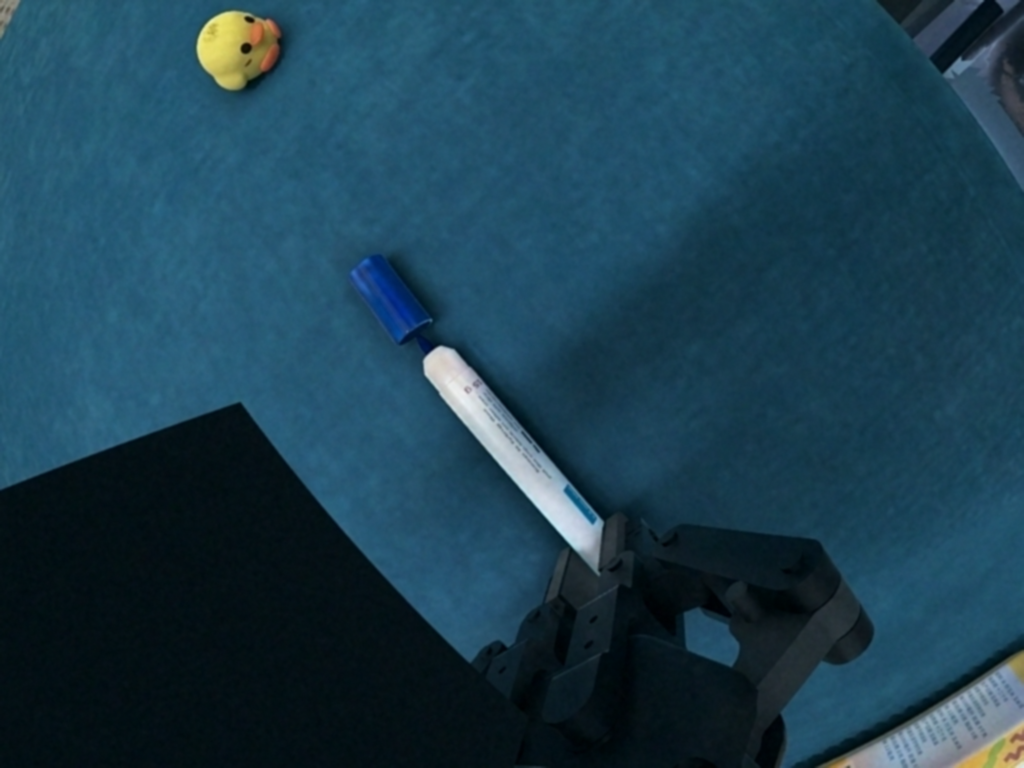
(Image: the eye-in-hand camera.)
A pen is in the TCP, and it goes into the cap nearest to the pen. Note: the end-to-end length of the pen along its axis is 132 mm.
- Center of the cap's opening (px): (414, 333)
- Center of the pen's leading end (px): (417, 336)
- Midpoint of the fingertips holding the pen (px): (607, 559)
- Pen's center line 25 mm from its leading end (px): (464, 391)
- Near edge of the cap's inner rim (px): (412, 330)
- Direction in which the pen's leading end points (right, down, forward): [-0.65, -0.76, 0.02]
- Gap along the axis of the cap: 1.1 mm
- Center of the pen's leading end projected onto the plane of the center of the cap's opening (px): (415, 333)

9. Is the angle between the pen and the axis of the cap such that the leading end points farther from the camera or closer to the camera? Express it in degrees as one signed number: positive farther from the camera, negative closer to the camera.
+1

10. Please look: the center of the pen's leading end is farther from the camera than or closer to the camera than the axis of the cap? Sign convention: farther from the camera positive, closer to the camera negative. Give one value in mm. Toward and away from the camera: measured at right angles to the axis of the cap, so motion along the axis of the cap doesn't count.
+1.9

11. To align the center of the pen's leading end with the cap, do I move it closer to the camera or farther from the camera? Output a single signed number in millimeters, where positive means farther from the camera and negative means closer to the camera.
-1.9

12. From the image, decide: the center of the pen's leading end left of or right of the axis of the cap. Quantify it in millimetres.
0.2 mm right

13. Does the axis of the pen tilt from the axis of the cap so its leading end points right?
No
